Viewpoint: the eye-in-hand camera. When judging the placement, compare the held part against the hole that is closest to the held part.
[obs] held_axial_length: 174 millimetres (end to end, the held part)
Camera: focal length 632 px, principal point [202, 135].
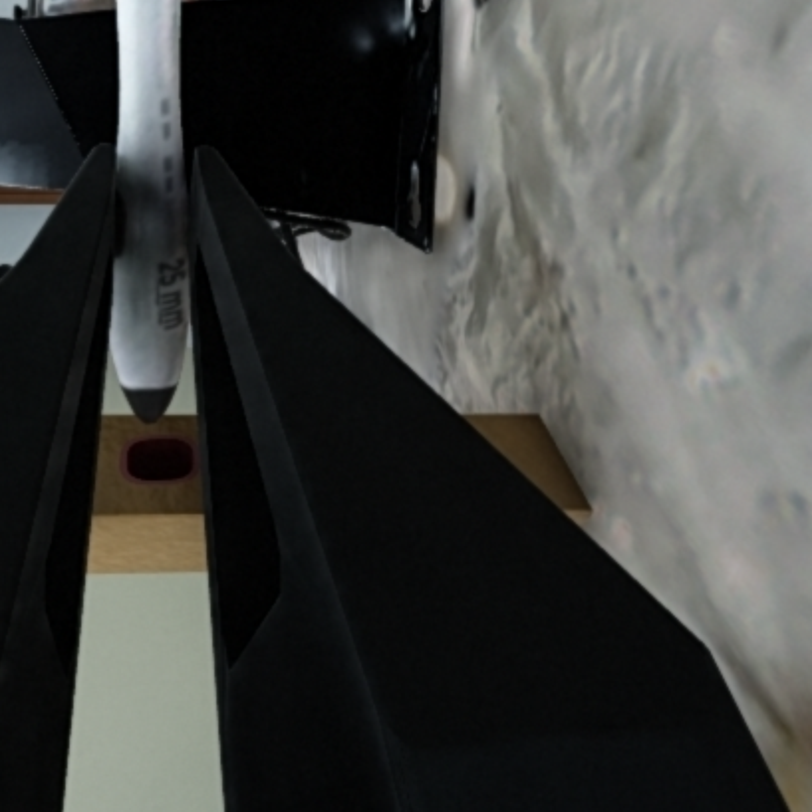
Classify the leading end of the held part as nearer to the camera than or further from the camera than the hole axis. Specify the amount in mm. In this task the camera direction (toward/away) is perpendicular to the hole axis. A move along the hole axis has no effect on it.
Further, 4.3 mm
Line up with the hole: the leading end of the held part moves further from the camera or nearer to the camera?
Nearer
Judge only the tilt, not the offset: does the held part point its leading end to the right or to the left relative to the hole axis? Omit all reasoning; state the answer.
Right
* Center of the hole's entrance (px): [160, 459]
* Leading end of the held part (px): [150, 417]
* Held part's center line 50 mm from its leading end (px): [142, 223]
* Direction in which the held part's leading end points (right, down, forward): [-0.02, 0.86, 0.51]
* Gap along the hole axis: 7.3 mm
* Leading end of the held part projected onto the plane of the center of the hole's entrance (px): [149, 439]
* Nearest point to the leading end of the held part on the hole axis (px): [161, 437]
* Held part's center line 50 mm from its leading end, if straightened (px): [154, 224]
